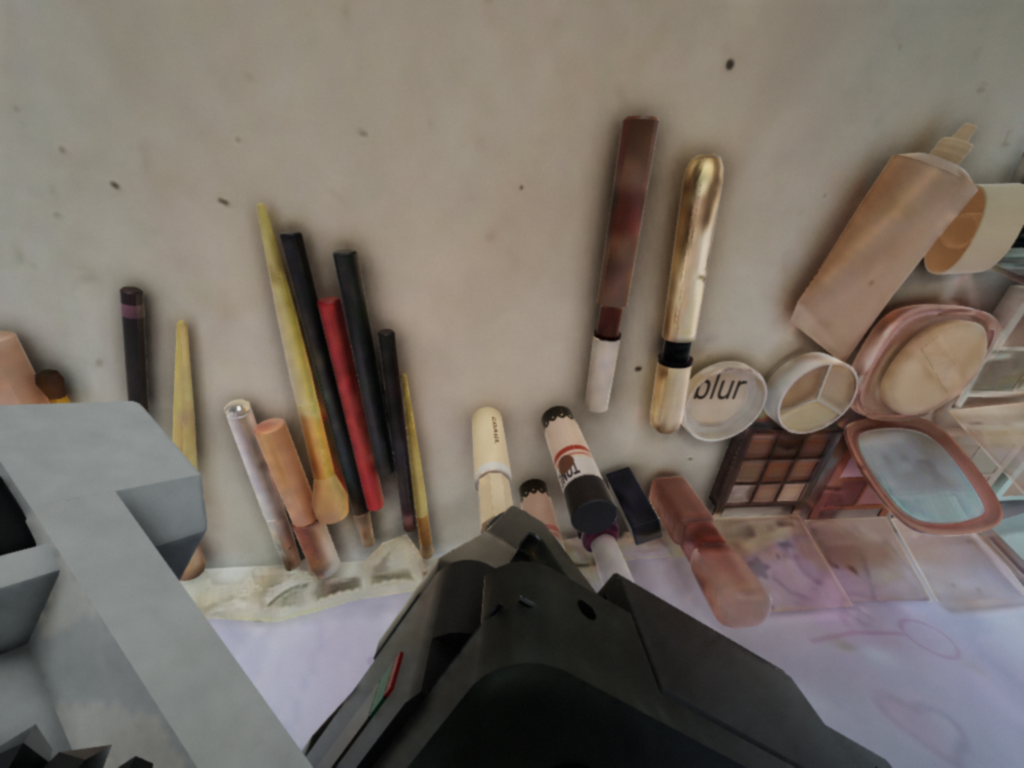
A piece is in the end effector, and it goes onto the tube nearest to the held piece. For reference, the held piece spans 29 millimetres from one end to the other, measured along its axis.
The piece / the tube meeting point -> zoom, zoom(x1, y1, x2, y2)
zoom(440, 470, 560, 590)
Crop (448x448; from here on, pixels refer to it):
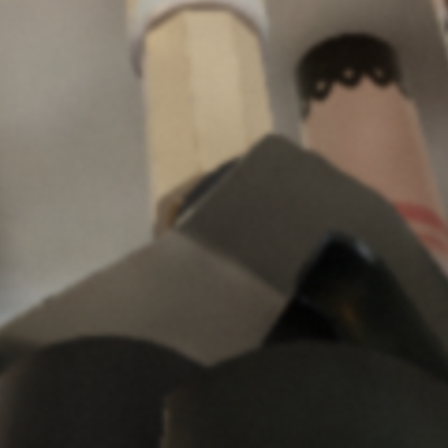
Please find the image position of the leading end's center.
(256,214)
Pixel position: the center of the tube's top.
(219,219)
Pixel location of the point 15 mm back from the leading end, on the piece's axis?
(307,330)
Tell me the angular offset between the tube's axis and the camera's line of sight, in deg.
48°
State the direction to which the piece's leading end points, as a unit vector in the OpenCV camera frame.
[-0.32, -0.42, 0.85]
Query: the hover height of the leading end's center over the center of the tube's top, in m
0.0046 m
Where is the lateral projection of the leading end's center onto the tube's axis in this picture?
(222,254)
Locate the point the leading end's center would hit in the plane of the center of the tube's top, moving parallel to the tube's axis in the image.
(251,180)
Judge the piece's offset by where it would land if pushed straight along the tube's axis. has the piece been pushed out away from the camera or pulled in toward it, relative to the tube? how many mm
pulled in toward the camera, 4.9 mm
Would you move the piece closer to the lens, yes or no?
No
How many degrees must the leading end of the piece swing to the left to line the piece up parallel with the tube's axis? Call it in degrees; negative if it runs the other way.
-12
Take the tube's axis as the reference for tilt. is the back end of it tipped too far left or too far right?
right
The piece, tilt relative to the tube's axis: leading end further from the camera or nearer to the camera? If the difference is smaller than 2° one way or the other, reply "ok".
ok
